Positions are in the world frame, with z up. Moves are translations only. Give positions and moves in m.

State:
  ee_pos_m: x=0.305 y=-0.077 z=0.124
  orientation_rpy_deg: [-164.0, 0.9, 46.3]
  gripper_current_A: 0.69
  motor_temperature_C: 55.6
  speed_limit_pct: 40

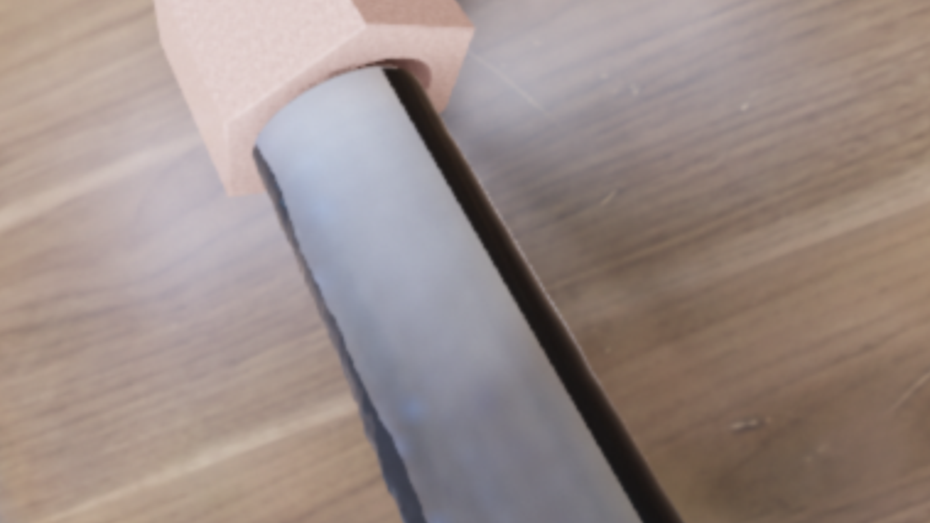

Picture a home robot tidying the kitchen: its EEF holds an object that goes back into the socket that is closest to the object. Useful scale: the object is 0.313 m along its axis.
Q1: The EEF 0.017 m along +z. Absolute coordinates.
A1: x=0.305 y=-0.077 z=0.141
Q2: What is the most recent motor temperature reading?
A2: 55.6 C
